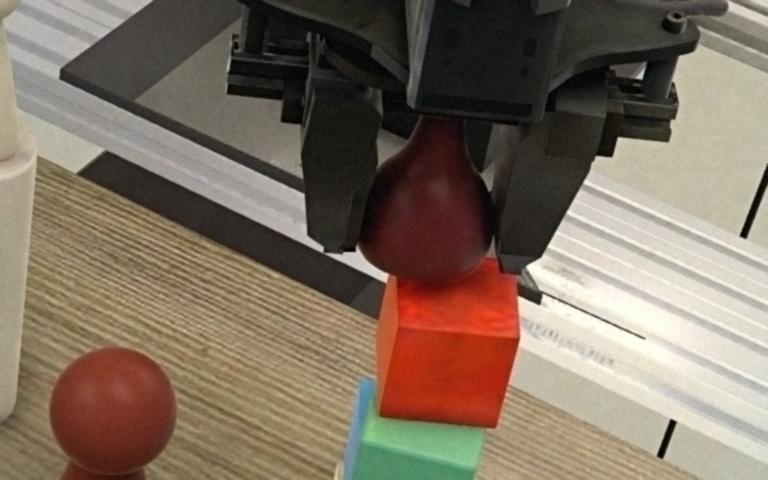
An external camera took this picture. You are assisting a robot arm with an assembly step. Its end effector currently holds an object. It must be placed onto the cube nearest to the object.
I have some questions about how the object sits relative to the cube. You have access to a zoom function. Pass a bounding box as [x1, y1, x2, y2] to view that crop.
[250, 80, 590, 420]
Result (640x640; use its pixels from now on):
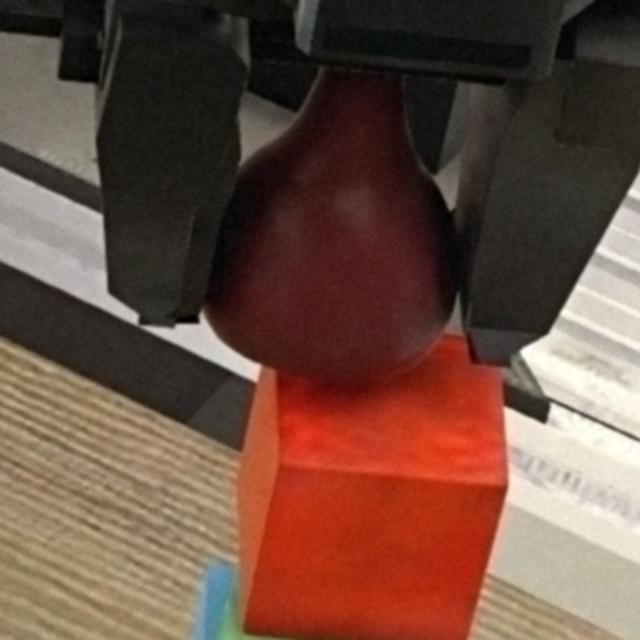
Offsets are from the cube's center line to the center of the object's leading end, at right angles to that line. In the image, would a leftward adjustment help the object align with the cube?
No
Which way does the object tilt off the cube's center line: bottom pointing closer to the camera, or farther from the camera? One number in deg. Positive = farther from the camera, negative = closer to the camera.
-11.8
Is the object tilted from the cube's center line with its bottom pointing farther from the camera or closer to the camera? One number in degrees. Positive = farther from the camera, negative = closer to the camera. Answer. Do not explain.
-11.8
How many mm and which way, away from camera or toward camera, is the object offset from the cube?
3.7 mm away from the camera.
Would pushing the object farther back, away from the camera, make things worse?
Yes
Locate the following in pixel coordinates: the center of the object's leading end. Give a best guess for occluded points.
(316, 330)
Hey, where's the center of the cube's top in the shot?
(389, 395)
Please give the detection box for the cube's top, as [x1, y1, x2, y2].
[272, 306, 512, 487]
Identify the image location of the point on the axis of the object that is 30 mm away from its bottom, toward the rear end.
(355, 113)
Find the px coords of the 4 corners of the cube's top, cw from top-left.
(272, 306), (500, 335), (512, 487), (273, 458)
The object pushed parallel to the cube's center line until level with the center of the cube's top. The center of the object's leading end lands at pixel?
(309, 358)
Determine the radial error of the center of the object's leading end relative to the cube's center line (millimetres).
11.4 mm
